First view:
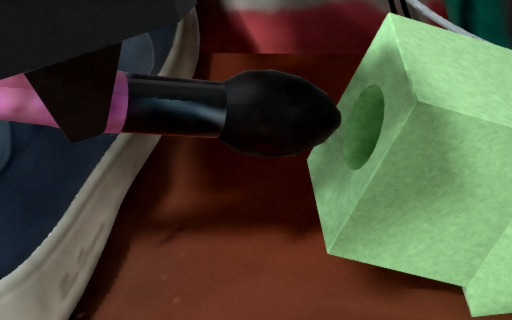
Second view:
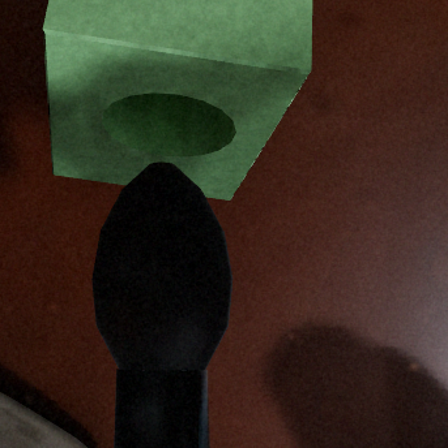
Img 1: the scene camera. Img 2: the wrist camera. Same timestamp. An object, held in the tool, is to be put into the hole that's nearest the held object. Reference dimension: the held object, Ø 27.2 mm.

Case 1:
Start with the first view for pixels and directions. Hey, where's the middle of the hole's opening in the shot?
(363, 127)

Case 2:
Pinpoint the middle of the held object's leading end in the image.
(337, 119)

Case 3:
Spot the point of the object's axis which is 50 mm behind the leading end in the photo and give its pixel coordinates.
(184, 107)

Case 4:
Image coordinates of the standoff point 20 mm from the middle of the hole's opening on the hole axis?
(305, 111)

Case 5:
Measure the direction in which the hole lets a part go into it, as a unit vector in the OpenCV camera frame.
[0.91, 0.24, 0.33]

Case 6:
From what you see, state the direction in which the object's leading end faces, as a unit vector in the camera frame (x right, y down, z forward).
[0.94, 0.06, 0.35]

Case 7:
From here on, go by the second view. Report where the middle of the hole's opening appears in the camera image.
(168, 127)

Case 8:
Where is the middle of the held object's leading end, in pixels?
(161, 165)

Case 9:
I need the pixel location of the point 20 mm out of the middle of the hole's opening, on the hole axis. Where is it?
(158, 217)

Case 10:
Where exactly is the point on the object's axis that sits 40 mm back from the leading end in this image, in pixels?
(161, 372)

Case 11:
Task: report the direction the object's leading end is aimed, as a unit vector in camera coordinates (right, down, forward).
[0.01, -0.96, 0.28]

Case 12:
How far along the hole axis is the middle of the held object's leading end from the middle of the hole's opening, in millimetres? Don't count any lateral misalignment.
8.8 mm

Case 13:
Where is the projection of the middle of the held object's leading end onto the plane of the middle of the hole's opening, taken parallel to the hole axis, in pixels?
(166, 127)

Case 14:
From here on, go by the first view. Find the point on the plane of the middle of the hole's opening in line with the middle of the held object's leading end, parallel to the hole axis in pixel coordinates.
(363, 126)

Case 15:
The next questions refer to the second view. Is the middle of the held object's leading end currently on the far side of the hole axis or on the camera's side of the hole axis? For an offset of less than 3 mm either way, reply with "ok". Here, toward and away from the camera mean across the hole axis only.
ok

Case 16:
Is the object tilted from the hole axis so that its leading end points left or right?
Left

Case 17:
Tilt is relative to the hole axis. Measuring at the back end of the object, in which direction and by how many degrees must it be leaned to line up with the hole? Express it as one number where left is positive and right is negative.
+6.4°

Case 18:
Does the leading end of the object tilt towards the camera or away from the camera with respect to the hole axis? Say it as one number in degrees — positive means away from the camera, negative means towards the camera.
-8.0

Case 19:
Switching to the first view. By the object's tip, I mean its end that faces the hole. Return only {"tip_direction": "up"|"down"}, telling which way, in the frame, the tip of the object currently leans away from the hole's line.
{"tip_direction": "up"}

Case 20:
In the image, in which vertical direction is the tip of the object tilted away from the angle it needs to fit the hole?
Up
